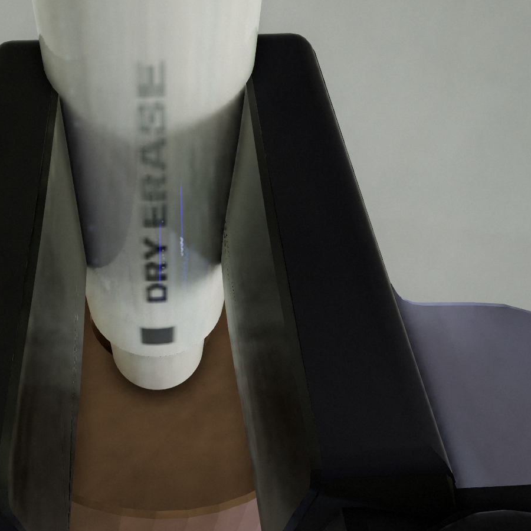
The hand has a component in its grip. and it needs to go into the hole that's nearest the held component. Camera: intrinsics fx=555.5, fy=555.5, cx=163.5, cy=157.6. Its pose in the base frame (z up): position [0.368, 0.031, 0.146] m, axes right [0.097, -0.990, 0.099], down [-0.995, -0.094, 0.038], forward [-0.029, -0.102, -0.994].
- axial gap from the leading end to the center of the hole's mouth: 4.2 mm
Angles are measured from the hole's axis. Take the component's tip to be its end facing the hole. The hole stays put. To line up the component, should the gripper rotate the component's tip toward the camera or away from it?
Rotate the tip 13° toward the camera.
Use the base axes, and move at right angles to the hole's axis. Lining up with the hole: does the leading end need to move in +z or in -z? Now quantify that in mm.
-z, 8.6 mm
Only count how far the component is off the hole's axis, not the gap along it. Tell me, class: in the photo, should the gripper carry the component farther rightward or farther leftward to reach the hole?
It should carry it farther leftward.
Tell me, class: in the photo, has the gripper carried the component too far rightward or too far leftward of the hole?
It has carried it too far rightward.
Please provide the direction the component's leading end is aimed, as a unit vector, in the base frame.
[-0.75, -0.14, -0.64]
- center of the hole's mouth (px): (151, 317)
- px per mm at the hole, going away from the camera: 4.5
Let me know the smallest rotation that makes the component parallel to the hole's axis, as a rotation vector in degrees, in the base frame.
[4, 11, -7]
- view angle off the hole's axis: 43°
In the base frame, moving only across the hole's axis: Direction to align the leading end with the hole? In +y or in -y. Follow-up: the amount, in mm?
+y, 0.3 mm
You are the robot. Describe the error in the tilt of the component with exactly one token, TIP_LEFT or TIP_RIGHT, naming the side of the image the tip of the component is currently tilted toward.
TIP_RIGHT
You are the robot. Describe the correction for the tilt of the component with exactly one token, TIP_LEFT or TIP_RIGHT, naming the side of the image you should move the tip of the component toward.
TIP_LEFT
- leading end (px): (157, 348)
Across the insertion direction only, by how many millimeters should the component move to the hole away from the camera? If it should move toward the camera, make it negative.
+9.7 mm
